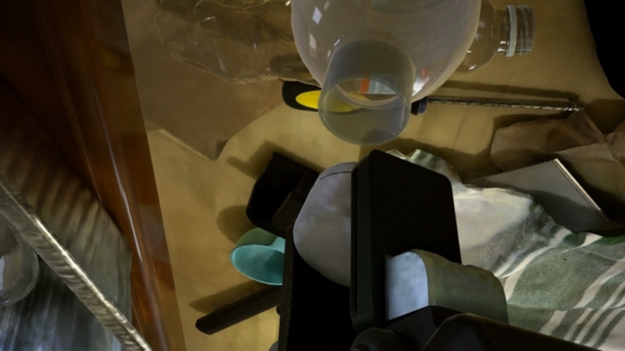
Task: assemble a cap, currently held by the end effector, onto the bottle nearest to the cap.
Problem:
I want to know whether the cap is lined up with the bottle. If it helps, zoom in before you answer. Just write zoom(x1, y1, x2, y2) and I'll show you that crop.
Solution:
zoom(190, 0, 540, 350)
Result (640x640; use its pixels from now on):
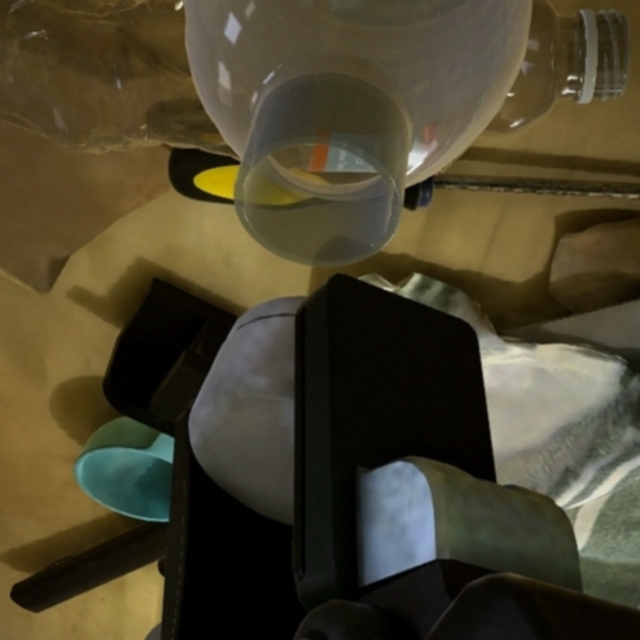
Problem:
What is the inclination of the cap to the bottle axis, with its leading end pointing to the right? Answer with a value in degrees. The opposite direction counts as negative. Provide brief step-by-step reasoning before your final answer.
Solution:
Leading end at (323, 374)
10 mm back along its center line: (299, 431)
If it were straight, that would be at (312, 437)
The difference has a component of 13.6 px to the left
At about 8.31 px/mm, that's 13.6 / 8.31 = 1.6 mm
Its back end leans asin(1.6 / 10) = 9° that way, so its leading end points to the right
Answer: +9
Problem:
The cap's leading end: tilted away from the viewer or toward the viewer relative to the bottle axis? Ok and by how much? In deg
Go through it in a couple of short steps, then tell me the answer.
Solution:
If it were straight, the cap would be seen about 51° from end-on
It's seen about 48° from end-on
Its back end leans 51 - 48 = 3° toward the viewer, so its leading end points away from the viewer
Answer: away, 3°
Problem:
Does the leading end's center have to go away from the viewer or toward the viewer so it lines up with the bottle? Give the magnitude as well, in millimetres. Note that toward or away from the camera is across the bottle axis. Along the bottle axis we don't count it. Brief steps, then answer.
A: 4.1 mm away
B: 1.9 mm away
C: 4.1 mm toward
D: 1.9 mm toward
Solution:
Leading end at (323, 374), bottle at (315, 206)
Gap along the axis ≈ 33.4 mm
Pushed straight on, it lands at (352, 202)
Its miss has a component of 9.7 px toward the viewer
Scale that way ≈ 5.06 px/mm
Offset = 9.7 / 5.06 = 1.9 mm
Answer: B
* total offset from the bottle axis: 5.6 mm
